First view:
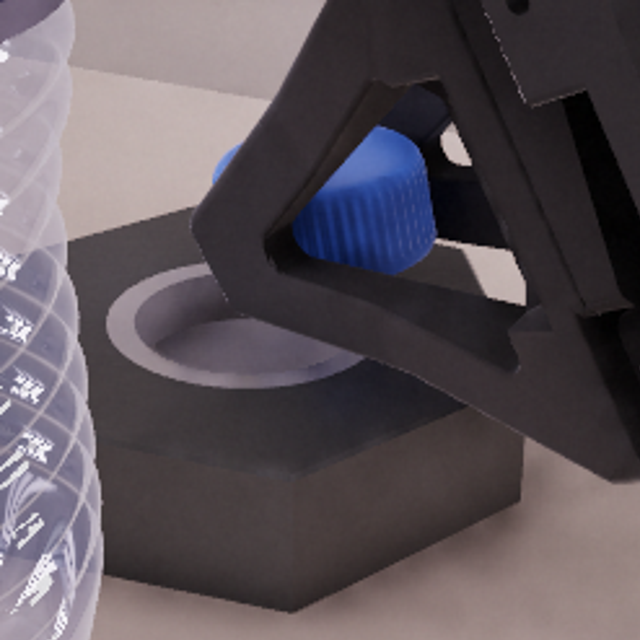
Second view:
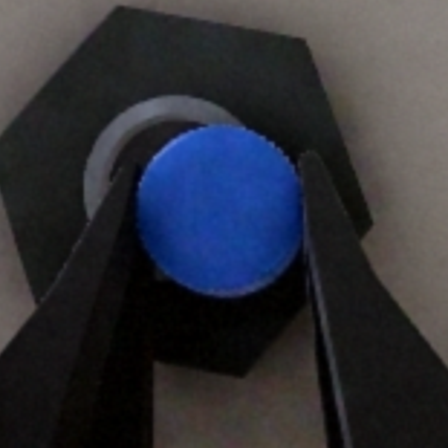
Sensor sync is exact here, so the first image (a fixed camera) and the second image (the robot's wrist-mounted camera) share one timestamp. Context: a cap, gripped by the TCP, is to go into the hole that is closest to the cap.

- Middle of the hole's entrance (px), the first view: (248, 320)
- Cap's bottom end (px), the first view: (331, 244)
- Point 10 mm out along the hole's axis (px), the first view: (246, 257)
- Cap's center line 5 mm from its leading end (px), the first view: (326, 212)
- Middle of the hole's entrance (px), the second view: (174, 187)
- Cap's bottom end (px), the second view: (225, 216)
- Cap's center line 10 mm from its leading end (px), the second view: (219, 208)
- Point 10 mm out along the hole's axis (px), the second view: (169, 184)
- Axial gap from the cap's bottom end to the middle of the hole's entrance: 10.5 mm
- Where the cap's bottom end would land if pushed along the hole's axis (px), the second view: (226, 217)
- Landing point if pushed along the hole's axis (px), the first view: (331, 308)
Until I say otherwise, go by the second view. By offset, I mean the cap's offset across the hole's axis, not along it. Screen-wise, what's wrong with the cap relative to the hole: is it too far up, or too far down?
It's too far down on the screen.
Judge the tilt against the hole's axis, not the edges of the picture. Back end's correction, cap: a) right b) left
a
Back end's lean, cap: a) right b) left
b
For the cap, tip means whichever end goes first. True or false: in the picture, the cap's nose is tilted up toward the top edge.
False
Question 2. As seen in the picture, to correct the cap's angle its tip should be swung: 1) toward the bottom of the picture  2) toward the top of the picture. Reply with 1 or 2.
2
